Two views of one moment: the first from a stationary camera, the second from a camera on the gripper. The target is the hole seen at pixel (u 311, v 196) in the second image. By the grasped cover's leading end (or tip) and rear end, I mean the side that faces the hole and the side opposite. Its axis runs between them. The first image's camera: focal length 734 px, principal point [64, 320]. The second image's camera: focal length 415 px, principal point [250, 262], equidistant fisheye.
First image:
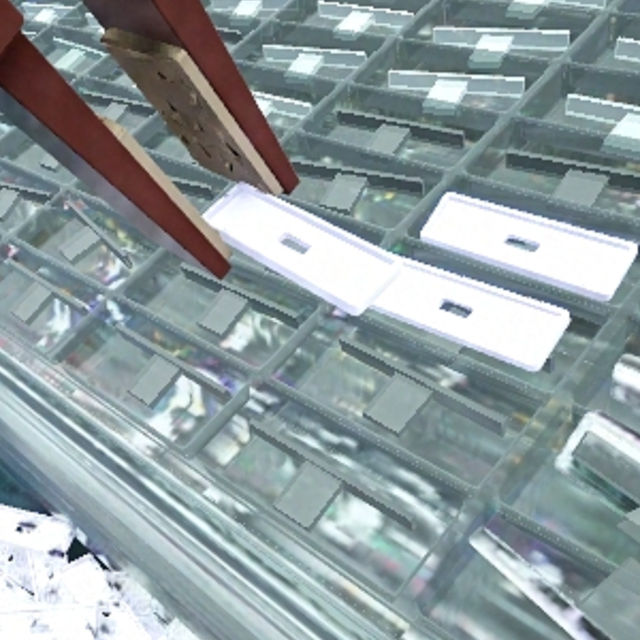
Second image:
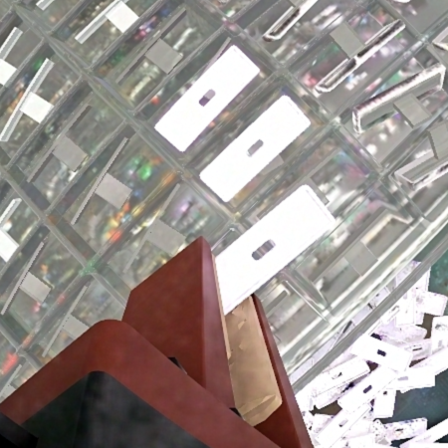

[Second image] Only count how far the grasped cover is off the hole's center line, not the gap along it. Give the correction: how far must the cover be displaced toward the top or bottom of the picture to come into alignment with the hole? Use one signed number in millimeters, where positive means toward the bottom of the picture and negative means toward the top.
-13.2 mm

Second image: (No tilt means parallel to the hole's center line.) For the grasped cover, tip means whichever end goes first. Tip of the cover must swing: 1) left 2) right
2

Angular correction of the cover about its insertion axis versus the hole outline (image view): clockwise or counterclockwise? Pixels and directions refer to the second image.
counterclockwise

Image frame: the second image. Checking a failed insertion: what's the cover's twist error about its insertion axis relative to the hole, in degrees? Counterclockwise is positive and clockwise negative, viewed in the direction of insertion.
-5°

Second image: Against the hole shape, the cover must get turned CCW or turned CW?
CCW

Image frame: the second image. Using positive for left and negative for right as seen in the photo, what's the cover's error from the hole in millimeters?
+14.9 mm

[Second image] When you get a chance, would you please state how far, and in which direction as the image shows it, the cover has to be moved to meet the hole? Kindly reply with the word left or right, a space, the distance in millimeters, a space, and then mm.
right 14.9 mm

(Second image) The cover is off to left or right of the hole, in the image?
Left
